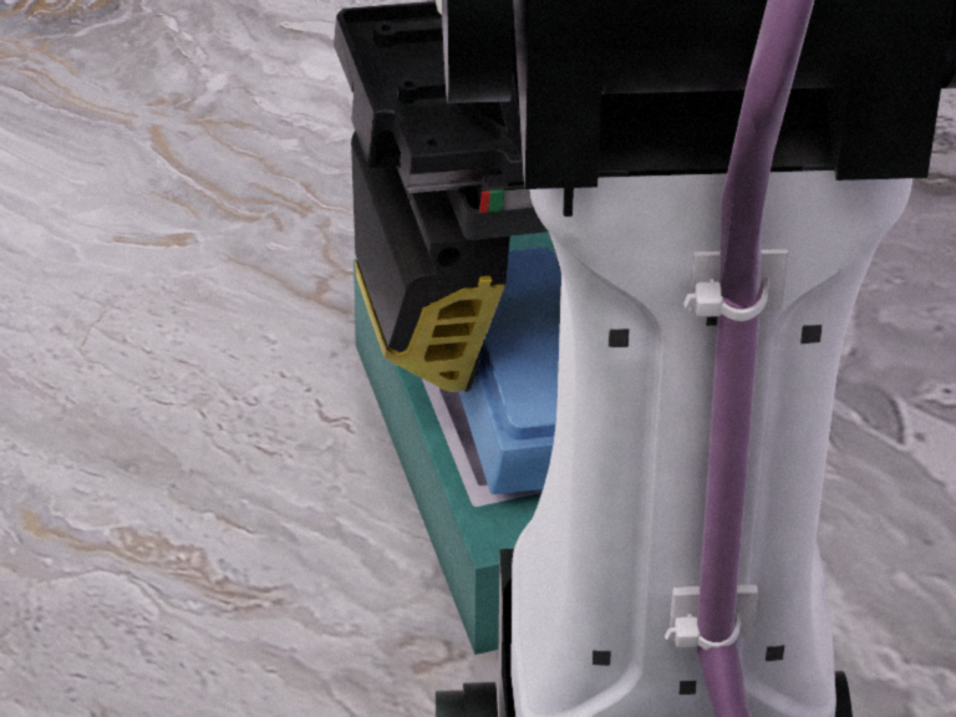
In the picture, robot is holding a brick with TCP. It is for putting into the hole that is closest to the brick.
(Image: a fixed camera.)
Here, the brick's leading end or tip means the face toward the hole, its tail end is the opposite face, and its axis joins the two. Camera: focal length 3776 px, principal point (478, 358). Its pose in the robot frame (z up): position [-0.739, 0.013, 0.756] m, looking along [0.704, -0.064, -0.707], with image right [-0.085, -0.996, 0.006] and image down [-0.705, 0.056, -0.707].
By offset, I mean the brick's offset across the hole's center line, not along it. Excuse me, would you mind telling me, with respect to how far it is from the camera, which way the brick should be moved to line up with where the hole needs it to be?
Farther from the camera

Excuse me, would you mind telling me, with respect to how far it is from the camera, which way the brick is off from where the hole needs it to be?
Too near the camera

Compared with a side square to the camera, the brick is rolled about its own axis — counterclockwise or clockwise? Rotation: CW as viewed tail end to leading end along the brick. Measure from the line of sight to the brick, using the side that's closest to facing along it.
counterclockwise

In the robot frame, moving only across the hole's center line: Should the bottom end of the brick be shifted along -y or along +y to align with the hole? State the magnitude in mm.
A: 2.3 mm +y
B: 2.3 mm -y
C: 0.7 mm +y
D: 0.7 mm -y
A

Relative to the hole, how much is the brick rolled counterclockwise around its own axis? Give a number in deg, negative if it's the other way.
-2

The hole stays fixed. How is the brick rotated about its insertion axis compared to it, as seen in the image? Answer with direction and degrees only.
clockwise 2 degrees

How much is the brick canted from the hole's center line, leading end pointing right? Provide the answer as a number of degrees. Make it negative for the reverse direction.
-8

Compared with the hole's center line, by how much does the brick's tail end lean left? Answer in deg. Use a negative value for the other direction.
-8

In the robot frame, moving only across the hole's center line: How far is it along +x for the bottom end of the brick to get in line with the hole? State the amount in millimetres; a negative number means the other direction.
+11.2

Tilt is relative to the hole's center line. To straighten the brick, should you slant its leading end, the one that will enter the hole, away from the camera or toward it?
toward

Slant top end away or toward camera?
away

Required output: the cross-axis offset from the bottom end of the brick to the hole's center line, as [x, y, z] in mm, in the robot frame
[11.2, 2.3, 0.0]

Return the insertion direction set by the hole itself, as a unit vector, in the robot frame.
[0.00, 0.00, -1.00]

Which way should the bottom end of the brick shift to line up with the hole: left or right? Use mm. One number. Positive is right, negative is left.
-3.5

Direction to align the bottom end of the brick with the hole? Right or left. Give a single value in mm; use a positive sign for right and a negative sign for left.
-3.5
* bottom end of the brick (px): (518, 393)
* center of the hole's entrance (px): (505, 386)
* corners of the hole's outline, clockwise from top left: (409, 315), (531, 290), (605, 459), (478, 486)
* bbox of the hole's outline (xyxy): [409, 290, 605, 486]
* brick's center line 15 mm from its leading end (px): (527, 357)
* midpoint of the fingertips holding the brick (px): (520, 378)
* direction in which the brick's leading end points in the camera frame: [-0.14, 0.63, 0.76]
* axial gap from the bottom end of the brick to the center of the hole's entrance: 8.4 mm
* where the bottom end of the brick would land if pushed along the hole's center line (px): (518, 415)
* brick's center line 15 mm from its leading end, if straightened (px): (519, 353)
